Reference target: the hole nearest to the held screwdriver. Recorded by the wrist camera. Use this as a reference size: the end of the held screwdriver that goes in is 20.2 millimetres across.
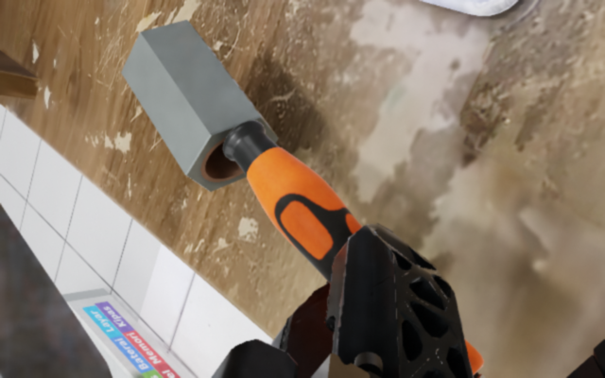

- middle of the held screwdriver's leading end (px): (240, 136)
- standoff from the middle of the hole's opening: 3.0 mm
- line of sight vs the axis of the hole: 58 degrees
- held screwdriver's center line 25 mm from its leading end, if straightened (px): (280, 192)
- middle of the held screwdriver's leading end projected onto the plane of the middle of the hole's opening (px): (235, 129)
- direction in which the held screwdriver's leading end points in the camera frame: [-0.61, -0.68, 0.40]

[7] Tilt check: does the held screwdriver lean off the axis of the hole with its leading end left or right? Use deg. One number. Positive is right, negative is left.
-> -5

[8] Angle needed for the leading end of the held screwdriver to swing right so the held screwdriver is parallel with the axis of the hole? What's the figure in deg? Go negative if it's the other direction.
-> 5
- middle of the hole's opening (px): (234, 156)

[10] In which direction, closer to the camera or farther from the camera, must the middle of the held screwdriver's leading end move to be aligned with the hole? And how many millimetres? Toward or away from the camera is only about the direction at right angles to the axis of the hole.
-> 13.1 mm farther
